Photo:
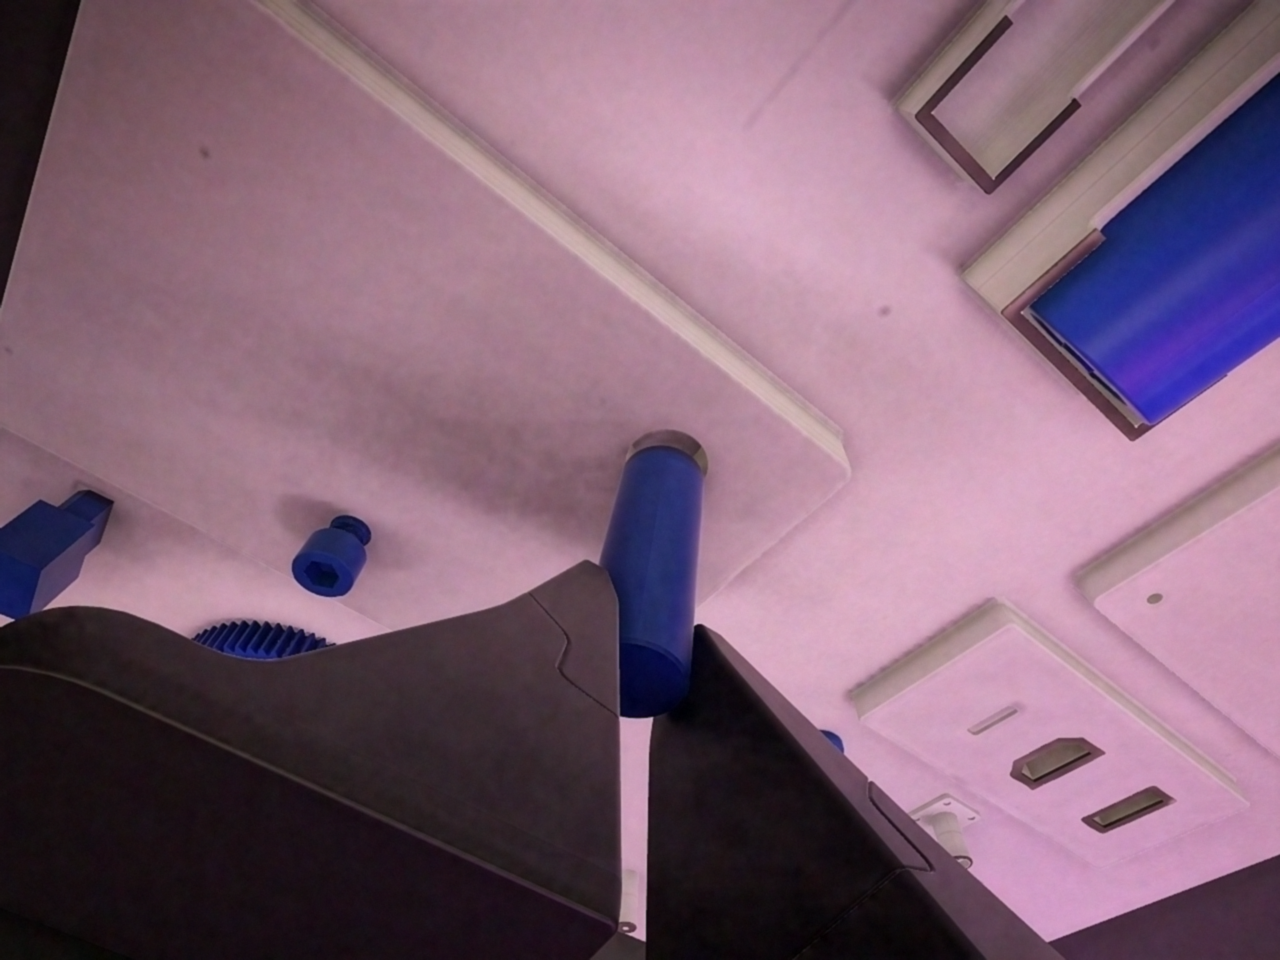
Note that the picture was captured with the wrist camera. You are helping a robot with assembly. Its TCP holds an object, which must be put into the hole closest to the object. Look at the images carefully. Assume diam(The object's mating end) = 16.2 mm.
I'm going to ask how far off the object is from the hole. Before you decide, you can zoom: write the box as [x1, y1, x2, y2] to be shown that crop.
[440, 360, 830, 750]
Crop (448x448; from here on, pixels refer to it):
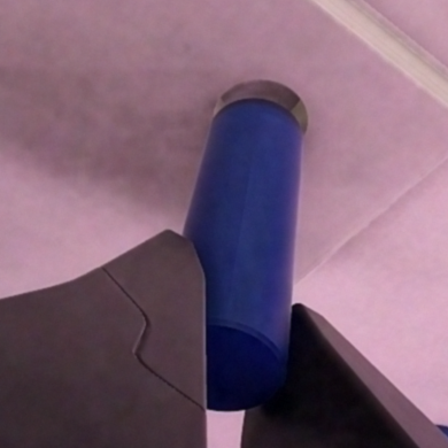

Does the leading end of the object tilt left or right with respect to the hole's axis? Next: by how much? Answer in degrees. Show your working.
Leading end at [256, 137]
30 mm back along its center line: [237, 257]
If it were straight, that would be at [252, 257]
The difference has a component of 15.6 px left
At about 7.24 px/mm, that's 15.6 / 7.24 = 2.2 mm
Its back end leans asin(2.2 / 30) = 4° that way, so its leading end points right
Answer: Right, 4°

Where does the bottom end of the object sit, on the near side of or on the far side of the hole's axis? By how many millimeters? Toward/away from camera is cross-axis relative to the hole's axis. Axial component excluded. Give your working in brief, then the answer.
Leading end at [256, 137], hole at [260, 121]
Gap along the axis ≈ 8.1 mm
Pushed straight in, it lands at [256, 112]
Its miss has a component of 9.1 px to the near side
Scale that way ≈ 4.75 px/mm
Offset = 9.1 / 4.75 = 1.9 mm
Answer: Near side, 1.9 mm

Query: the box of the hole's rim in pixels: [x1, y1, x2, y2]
[213, 80, 307, 160]

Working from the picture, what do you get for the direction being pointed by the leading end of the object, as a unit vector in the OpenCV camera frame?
[0.12, -0.55, 0.82]

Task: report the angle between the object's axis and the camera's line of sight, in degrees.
34°
